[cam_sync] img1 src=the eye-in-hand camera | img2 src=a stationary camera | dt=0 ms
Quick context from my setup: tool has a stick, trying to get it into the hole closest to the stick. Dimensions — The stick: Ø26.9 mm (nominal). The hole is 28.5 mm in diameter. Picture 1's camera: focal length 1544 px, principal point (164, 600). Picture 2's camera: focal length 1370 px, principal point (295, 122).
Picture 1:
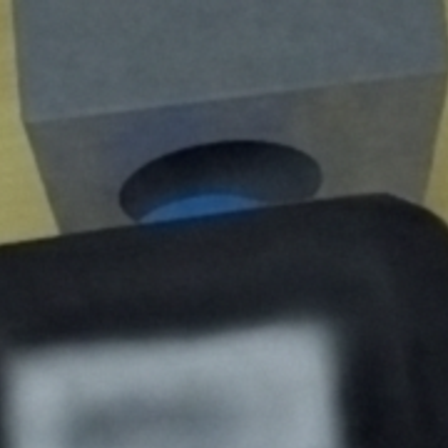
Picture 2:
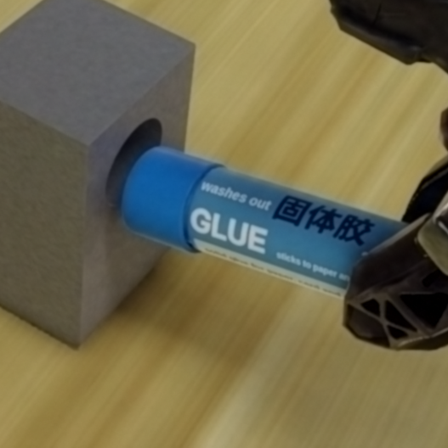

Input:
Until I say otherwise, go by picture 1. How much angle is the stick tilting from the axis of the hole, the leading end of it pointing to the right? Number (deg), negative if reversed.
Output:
+1
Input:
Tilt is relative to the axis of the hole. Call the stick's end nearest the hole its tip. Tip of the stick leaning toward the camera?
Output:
No
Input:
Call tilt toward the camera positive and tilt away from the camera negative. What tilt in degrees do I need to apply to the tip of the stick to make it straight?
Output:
+14°
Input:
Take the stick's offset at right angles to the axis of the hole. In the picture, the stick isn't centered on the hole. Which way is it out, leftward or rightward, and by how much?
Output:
Leftward, 2.3 mm
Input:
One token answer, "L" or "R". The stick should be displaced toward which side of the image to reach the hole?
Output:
R
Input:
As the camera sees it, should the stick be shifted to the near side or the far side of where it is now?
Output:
the near side
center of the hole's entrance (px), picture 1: (220, 190)
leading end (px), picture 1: (210, 255)
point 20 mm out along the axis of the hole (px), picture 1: (235, 326)
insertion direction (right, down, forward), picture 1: [-0.09, -0.98, 0.20]
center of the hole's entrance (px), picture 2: (134, 162)
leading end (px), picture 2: (149, 189)
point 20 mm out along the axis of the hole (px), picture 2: (192, 192)
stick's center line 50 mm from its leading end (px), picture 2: (297, 237)
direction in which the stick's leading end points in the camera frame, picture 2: [-0.85, -0.24, 0.46]
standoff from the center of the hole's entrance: 7.1 mm
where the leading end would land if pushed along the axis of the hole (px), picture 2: (128, 179)
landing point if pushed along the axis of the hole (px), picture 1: (205, 208)
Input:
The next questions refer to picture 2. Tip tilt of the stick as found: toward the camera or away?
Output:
As found, the tip is tilted 12° away from the camera.
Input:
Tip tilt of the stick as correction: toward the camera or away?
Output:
As correction, the tip should be tilted 12° toward the camera.
